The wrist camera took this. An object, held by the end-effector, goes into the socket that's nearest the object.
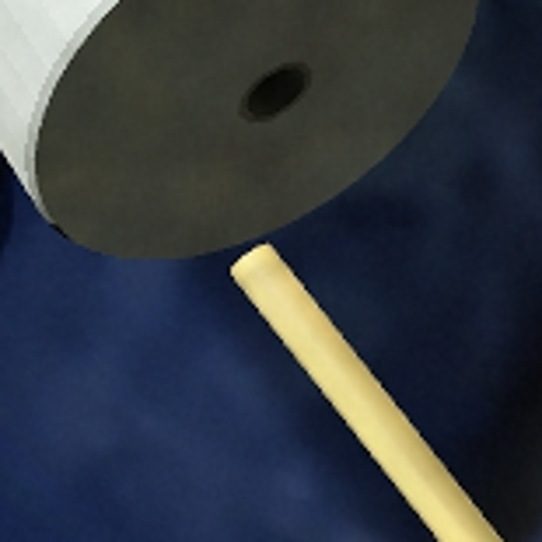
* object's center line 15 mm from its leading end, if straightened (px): [349, 403]
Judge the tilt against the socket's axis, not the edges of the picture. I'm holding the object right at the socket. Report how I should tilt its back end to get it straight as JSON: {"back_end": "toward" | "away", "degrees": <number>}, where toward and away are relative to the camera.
{"back_end": "toward", "degrees": 15}
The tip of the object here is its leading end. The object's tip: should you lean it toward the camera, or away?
away
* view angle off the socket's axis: 56 degrees
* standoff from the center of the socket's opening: 8.6 mm
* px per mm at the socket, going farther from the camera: 7.1
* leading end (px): [249, 258]
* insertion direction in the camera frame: [-0.58, -0.74, 0.34]
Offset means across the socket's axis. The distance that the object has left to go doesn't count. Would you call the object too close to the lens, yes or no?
No
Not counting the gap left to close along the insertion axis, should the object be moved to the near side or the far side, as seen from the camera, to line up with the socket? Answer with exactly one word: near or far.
near
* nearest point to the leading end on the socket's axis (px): [333, 169]
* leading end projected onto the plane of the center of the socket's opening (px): [196, 181]
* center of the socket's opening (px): [276, 92]
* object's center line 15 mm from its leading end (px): [367, 404]
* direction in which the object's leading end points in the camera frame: [-0.64, -0.77, 0.07]
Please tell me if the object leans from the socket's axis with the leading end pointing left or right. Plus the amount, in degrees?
3 degrees left
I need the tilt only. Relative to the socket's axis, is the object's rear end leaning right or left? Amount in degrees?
3 degrees right
